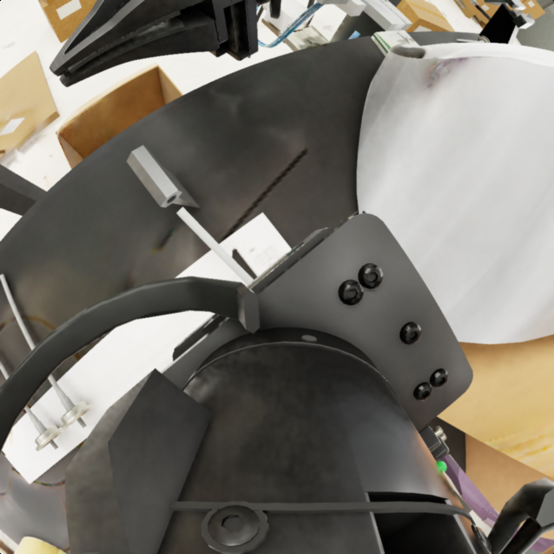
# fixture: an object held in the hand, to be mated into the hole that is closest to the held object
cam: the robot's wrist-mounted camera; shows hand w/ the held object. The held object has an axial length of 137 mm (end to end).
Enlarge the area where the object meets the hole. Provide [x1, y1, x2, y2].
[130, 180, 230, 280]
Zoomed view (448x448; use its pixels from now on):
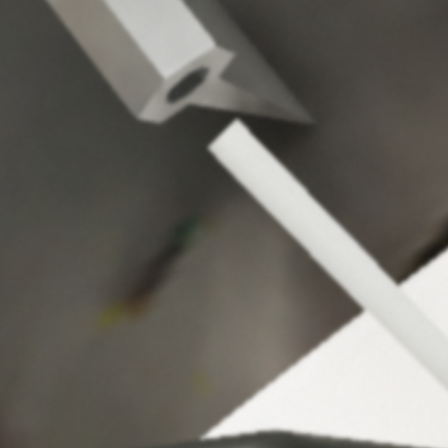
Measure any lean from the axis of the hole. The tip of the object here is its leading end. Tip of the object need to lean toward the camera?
No
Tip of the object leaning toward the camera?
Yes
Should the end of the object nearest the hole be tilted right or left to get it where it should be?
right
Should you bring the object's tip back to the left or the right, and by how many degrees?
The right, 5°
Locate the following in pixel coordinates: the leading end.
(222, 133)
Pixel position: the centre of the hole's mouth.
(187, 85)
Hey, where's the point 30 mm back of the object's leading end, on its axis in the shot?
(404, 320)
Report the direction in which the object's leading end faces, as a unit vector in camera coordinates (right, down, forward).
[-0.62, -0.66, -0.43]
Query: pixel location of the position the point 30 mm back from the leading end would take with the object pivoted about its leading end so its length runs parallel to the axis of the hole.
(390, 342)
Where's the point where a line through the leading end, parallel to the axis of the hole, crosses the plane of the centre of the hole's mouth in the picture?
(185, 86)
